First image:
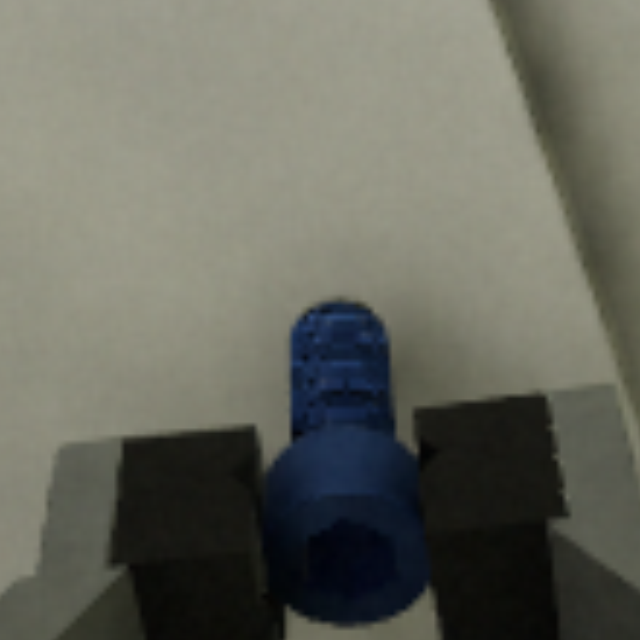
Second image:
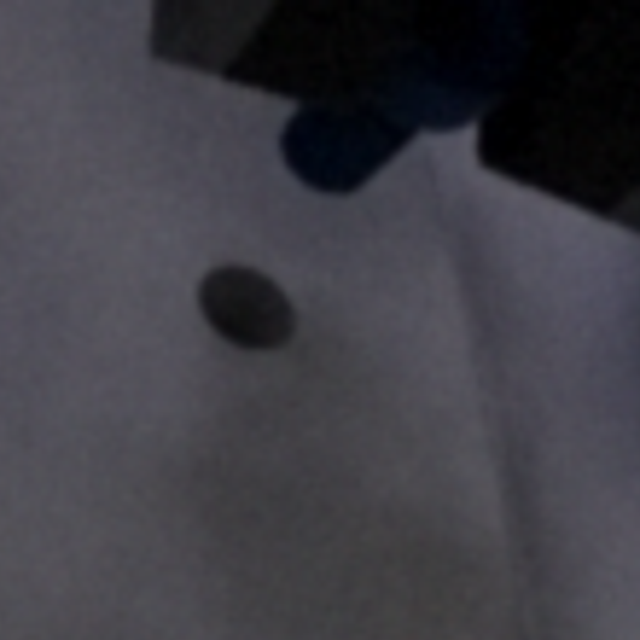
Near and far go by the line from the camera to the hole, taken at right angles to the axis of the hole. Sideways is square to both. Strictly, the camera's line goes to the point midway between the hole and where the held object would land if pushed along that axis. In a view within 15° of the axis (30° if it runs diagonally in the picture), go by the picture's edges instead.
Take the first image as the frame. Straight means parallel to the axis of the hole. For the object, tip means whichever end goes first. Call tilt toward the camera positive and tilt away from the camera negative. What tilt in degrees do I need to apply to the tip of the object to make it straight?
-13.7°
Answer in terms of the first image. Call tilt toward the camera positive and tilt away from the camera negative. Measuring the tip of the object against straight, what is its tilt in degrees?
+13.7°
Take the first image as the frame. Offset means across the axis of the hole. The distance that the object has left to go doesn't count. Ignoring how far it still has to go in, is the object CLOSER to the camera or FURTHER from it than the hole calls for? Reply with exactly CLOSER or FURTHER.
CLOSER
